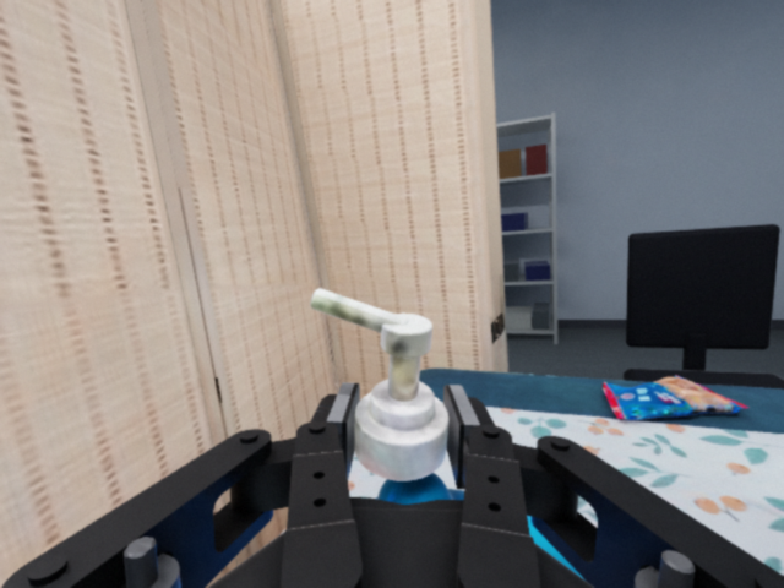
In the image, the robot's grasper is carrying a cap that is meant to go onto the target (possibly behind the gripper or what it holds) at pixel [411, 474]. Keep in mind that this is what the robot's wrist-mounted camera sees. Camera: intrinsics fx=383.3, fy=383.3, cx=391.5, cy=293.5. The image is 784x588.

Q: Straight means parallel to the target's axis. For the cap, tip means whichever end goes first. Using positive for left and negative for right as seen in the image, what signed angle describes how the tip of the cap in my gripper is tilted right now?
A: 7°
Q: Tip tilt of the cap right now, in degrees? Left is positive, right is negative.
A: +7°
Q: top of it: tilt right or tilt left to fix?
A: left
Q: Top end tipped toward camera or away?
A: toward
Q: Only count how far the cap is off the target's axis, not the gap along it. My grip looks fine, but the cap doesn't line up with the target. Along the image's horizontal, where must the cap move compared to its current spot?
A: To the right of it.
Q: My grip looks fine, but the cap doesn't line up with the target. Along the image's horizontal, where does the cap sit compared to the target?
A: To the left of it.
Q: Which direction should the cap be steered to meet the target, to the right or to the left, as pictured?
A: It should be steered to the right.
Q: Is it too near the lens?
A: No
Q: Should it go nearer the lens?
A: Yes
